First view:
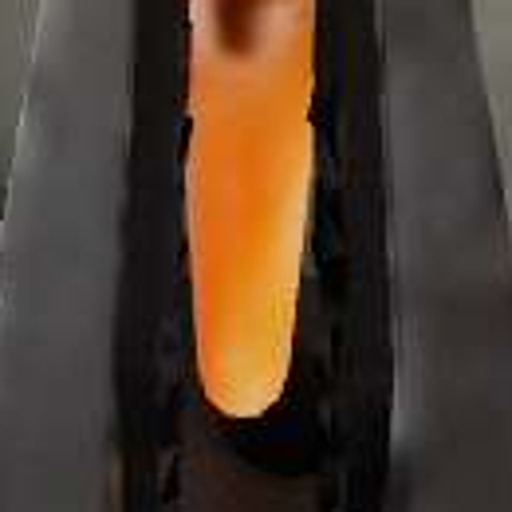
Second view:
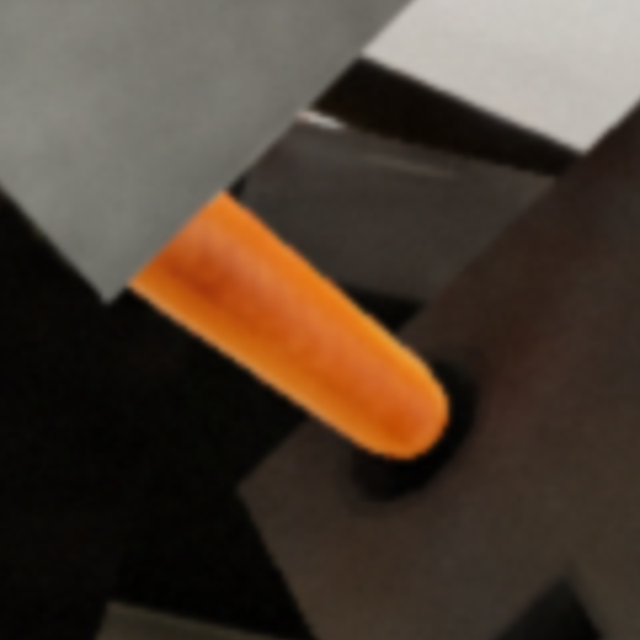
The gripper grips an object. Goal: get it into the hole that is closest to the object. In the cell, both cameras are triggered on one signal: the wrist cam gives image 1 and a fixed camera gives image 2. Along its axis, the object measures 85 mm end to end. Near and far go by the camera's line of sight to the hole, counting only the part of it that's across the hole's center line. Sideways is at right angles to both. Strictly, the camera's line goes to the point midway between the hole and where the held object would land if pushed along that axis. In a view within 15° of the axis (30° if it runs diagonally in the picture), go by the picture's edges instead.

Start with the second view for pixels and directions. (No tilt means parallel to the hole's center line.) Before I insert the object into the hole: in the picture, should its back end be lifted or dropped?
Lifted

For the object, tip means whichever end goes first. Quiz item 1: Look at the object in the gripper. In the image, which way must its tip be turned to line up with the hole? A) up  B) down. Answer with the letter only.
B

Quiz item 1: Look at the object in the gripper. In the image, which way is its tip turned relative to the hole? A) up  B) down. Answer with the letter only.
A

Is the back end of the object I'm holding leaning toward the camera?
Yes.

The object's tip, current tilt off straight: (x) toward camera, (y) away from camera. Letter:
y

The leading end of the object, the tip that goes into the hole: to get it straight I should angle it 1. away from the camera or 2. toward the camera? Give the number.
2

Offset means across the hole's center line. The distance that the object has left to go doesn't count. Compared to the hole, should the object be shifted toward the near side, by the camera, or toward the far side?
Toward the far side, 4.0 mm.

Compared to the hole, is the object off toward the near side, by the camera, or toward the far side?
Toward the near side, 4.0 mm.

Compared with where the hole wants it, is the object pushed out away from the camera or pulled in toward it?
Pulled in
